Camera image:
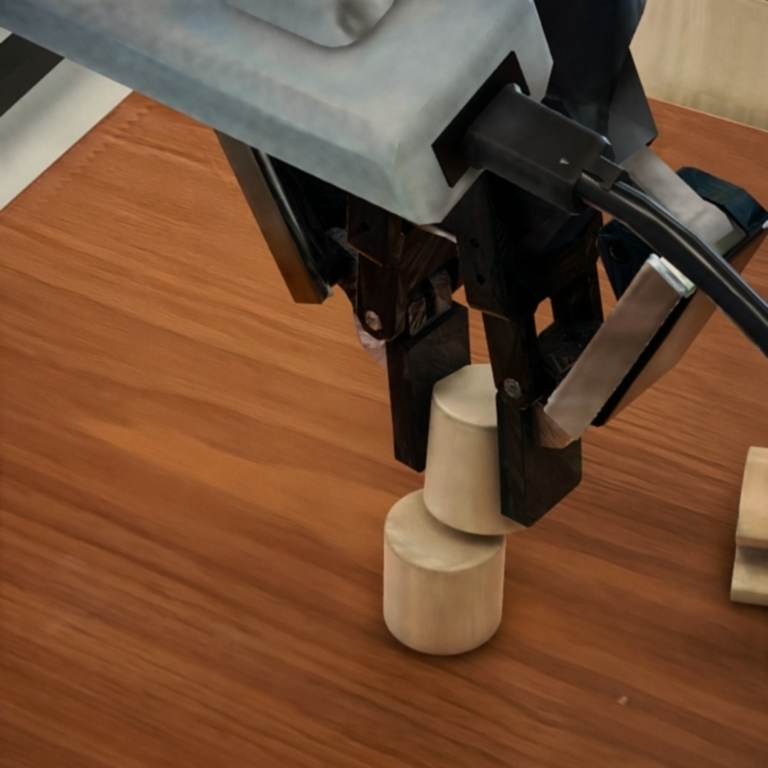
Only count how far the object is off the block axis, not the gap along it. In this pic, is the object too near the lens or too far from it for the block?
Too far
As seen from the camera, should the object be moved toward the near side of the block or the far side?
near
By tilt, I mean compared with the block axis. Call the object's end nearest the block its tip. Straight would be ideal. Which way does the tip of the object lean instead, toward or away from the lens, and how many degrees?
Toward the lens, 10.0°
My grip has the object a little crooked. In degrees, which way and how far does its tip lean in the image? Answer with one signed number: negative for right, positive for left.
3.2°
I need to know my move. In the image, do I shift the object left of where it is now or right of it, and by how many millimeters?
Left of it, 9 mm
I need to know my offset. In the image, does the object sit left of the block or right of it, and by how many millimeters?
Right of it, 9 mm
